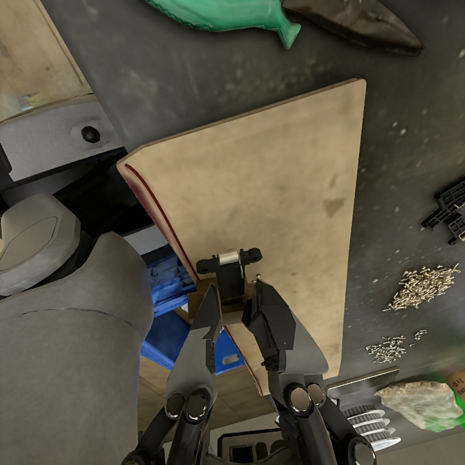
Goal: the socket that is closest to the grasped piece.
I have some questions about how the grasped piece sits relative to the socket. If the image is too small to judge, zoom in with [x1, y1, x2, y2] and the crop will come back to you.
[180, 230, 280, 330]
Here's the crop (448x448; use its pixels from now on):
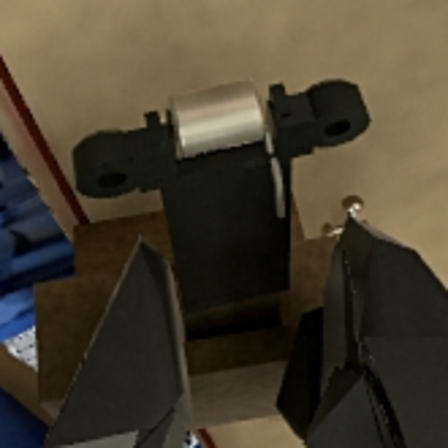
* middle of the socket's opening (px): [232, 303]
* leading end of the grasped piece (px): [232, 283]
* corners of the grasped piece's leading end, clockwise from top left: [176, 273], [277, 248], [289, 293], [186, 318]
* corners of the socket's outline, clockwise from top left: [172, 283], [282, 265], [293, 323], [180, 342]
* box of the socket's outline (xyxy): [172, 265, 293, 342]
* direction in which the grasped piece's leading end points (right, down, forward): [0.03, 0.61, 0.79]
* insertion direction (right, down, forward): [0.02, 0.53, 0.85]
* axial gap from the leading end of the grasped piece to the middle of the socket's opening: 10.2 mm
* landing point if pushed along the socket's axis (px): [234, 303]
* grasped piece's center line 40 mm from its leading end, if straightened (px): [222, 172]
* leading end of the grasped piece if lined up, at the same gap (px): [230, 283]

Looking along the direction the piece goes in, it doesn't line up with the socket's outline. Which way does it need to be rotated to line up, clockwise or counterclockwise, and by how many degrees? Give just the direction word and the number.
clockwise 5

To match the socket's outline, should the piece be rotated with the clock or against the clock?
with

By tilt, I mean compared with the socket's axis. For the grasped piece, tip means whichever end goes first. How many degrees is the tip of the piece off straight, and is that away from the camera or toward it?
5°, toward the camera

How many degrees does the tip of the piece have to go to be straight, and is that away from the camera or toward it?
5°, away from the camera

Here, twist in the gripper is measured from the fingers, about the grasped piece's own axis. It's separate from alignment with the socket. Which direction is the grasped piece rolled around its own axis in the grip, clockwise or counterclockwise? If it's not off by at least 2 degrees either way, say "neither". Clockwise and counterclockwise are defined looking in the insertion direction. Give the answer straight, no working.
counterclockwise
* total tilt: 5 degrees
